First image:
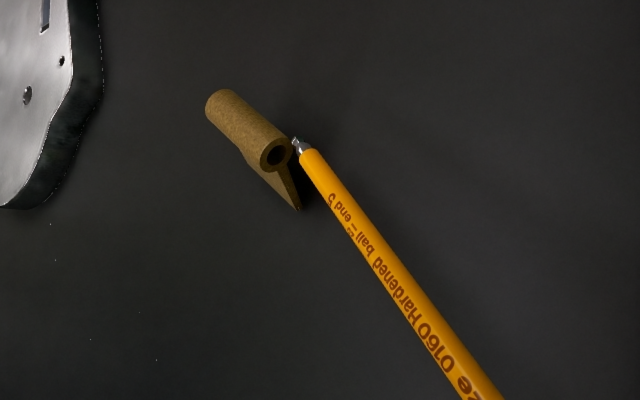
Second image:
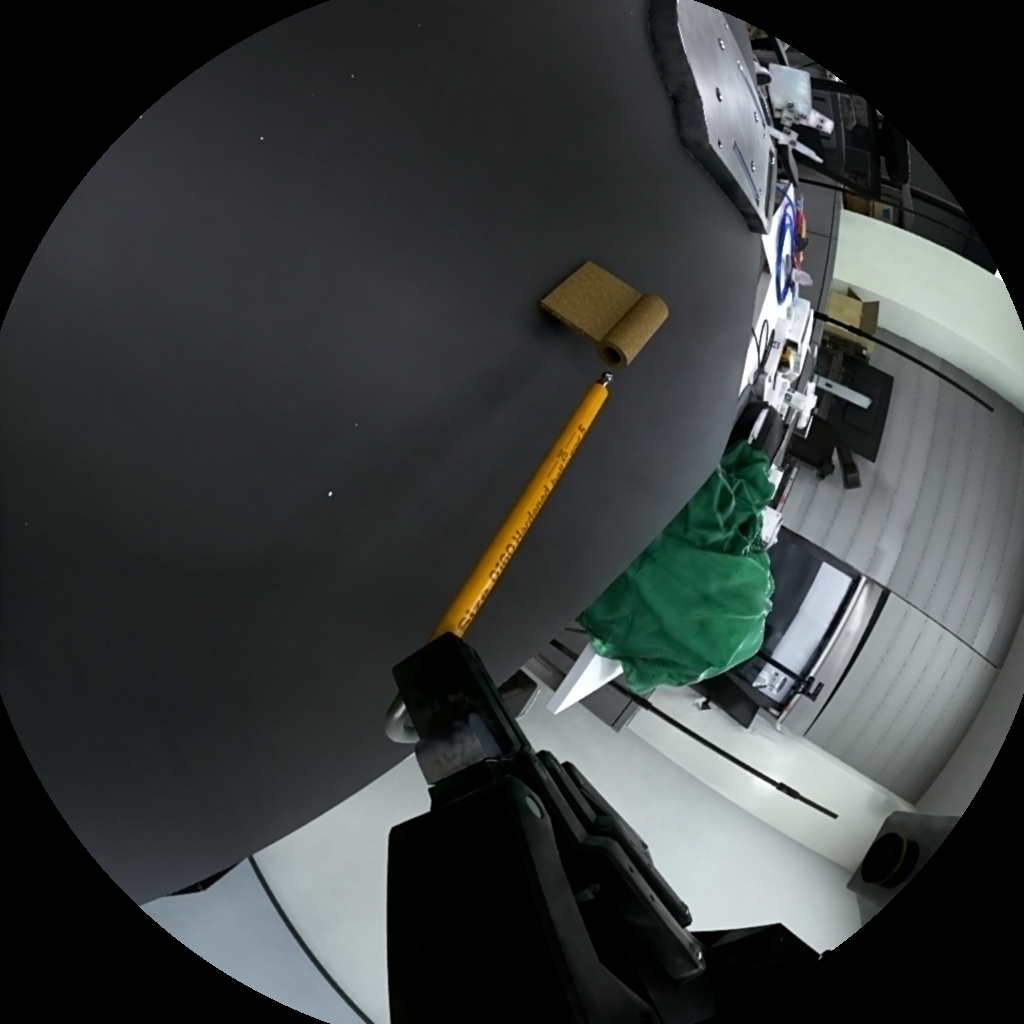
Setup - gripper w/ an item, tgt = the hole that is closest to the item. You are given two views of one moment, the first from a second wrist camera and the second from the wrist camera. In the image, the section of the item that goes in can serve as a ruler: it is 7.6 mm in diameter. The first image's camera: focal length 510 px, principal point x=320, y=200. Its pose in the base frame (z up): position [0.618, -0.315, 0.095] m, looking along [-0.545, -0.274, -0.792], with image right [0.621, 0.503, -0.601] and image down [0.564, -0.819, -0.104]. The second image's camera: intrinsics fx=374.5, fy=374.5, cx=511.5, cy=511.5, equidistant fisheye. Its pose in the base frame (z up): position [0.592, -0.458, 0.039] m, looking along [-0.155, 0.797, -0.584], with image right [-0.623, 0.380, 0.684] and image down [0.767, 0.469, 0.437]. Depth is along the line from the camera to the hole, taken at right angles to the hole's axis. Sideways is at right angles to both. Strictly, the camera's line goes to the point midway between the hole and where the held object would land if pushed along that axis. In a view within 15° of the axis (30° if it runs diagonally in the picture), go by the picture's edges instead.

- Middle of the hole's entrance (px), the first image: x=276, y=155
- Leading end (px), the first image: x=296, y=139
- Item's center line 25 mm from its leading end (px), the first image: x=325, y=180
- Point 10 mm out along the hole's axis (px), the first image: x=292, y=169
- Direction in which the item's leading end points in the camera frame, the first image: [-0.42, -0.61, 0.67]
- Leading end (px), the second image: x=608, y=374
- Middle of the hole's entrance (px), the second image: x=611, y=355
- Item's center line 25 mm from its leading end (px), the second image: x=586, y=411
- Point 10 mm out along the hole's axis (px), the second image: x=598, y=370
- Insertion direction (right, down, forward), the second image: [0.62, -0.77, 0.15]
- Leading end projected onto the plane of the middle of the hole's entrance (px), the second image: x=612, y=370
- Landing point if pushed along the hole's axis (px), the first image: x=291, y=135
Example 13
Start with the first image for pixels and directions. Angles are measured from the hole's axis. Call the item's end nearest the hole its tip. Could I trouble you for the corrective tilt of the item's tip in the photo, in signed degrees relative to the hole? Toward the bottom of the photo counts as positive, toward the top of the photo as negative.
+10°
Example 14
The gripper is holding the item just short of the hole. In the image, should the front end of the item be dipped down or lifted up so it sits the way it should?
down
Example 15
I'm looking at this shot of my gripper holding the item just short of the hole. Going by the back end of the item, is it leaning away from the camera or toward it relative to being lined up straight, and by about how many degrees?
Toward the camera, 10°
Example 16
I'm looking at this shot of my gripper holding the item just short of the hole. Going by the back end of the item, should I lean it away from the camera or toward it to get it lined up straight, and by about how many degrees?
Away from the camera, 10°
